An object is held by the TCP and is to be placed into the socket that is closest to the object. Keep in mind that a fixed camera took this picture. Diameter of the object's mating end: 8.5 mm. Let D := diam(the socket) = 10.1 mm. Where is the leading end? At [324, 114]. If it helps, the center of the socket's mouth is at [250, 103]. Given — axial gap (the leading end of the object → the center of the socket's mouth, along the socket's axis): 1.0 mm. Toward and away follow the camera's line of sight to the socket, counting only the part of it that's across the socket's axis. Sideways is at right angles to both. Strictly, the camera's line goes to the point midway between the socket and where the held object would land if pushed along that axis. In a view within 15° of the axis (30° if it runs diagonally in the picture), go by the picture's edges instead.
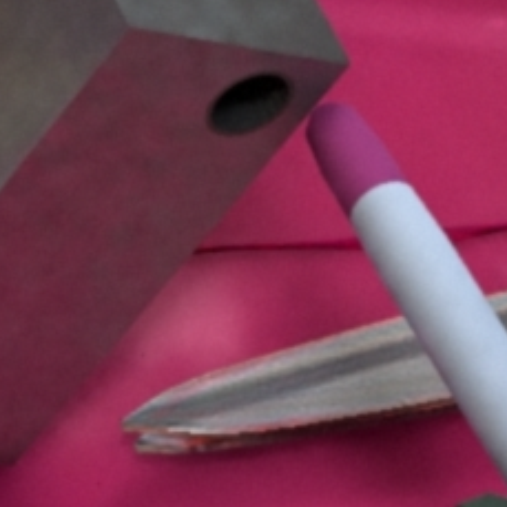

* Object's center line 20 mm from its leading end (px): [393, 225]
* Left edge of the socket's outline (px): [212, 123]
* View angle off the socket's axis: 56°
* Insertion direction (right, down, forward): [-0.34, -0.71, 0.62]
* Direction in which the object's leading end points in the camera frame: [-0.34, -0.63, 0.70]
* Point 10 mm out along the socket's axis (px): [282, 165]
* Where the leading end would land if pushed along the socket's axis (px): [321, 108]

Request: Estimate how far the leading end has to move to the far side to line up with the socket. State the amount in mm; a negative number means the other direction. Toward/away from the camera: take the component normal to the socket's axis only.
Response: -8.1

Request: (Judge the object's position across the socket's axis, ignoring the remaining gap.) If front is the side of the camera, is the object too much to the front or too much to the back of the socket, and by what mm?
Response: Too much to the back, 8.1 mm.

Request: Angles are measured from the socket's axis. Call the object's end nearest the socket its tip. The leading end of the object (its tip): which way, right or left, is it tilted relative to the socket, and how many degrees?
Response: Left, 3°

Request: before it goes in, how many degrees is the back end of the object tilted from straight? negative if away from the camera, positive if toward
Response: +6°

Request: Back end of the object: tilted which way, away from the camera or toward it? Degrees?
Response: Toward the camera, 6°
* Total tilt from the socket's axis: 7°
